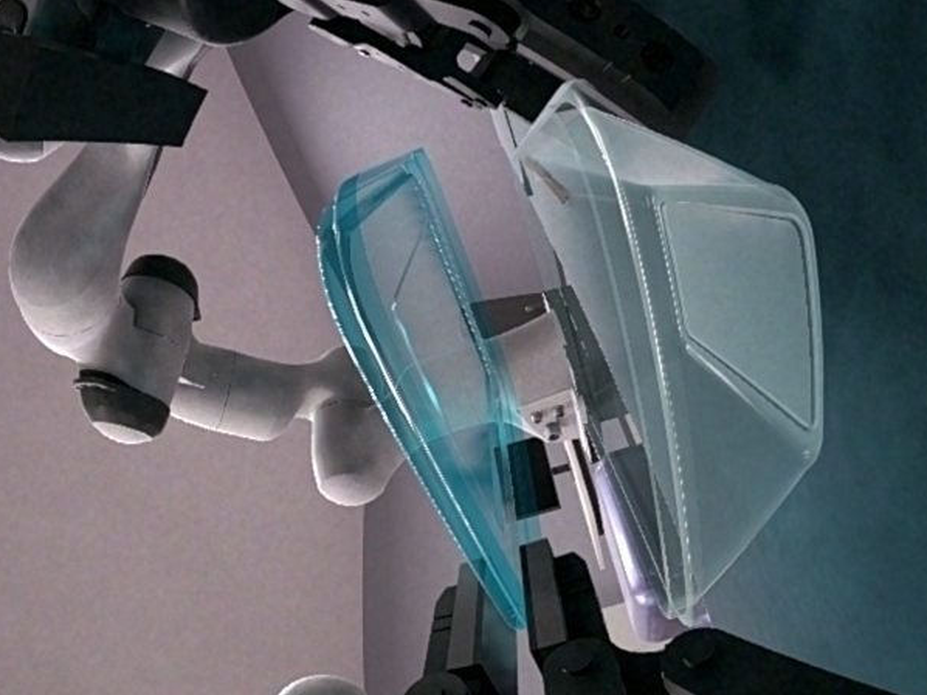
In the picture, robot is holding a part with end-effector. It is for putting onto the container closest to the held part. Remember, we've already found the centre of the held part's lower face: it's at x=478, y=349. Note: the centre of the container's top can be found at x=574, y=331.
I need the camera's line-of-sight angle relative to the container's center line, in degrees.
84 degrees
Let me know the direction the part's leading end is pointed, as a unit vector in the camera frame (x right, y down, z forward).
[0.95, -0.31, -0.10]
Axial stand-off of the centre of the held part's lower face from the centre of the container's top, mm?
28 mm
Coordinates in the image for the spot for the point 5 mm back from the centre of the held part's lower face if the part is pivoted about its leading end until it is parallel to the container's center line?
x=462, y=353
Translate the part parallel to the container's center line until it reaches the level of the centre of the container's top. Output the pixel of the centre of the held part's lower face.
x=570, y=322
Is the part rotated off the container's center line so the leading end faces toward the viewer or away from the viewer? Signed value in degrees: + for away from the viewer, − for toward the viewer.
-2
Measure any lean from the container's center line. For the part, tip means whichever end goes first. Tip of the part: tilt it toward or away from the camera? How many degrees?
Away, 2°
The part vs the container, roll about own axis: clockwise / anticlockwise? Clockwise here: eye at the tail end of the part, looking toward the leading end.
clockwise
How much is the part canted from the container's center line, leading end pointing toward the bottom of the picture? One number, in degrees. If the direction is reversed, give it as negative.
-2
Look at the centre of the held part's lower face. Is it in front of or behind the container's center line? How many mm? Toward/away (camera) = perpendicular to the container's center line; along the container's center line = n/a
Can't tell exactly from this view: probably between 1 mm in front and 18 mm behind. I'd look again from closer, or from another side.
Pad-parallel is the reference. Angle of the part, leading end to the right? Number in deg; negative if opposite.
88
